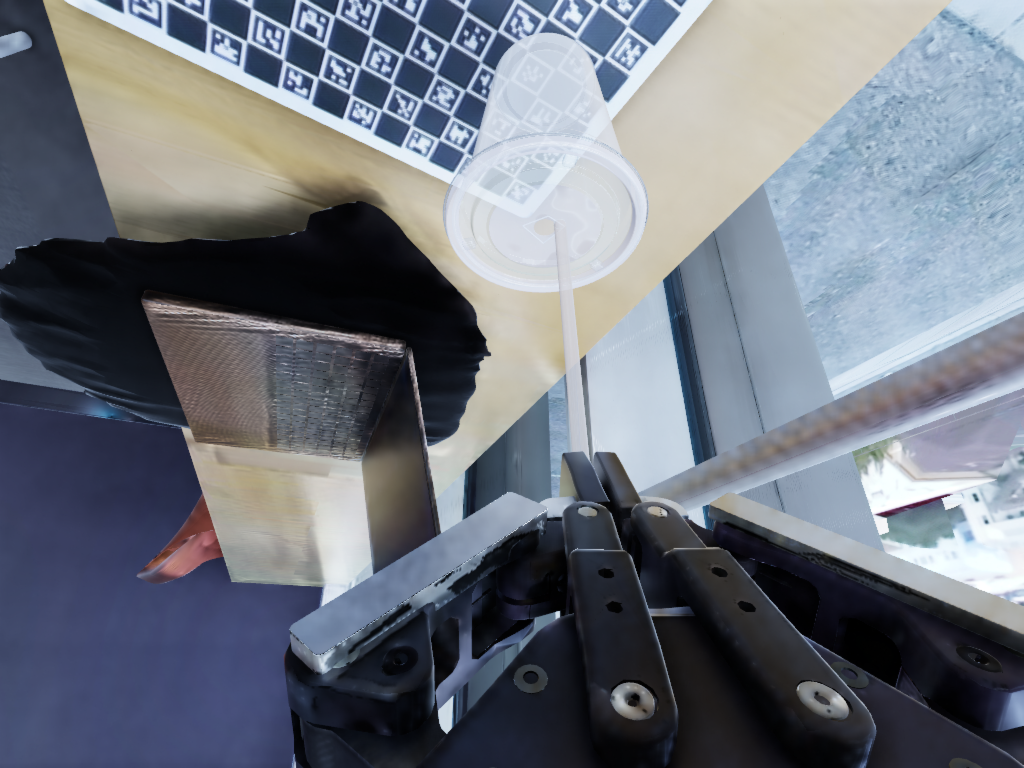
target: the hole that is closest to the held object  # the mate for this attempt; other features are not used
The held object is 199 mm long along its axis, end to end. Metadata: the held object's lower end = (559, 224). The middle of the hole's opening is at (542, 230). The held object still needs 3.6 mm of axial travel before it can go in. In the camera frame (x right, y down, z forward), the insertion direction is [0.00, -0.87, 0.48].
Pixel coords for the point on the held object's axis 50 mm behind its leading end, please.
(566, 299)
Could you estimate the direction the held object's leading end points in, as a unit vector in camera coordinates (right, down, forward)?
[-0.01, -0.83, 0.56]
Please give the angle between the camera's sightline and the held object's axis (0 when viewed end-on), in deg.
39 degrees
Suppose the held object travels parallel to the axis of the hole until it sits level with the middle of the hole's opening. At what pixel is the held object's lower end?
(559, 218)
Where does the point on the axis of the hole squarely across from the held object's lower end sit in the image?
(542, 235)
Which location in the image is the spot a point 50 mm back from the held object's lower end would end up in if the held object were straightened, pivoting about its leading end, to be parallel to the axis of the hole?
(564, 306)
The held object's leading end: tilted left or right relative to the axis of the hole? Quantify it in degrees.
Left, 1 degree
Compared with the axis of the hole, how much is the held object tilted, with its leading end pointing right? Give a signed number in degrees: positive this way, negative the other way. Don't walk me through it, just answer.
-1
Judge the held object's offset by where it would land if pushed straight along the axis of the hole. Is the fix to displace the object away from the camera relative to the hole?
Yes
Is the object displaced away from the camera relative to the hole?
No
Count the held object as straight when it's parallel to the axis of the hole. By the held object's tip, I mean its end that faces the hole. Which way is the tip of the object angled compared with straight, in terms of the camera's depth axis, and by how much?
Away from the camera, 5°
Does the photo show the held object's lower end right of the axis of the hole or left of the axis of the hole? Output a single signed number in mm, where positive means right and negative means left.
8.7
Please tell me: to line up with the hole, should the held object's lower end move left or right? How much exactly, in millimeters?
Left, 8.7 mm
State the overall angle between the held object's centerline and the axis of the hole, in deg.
5 degrees
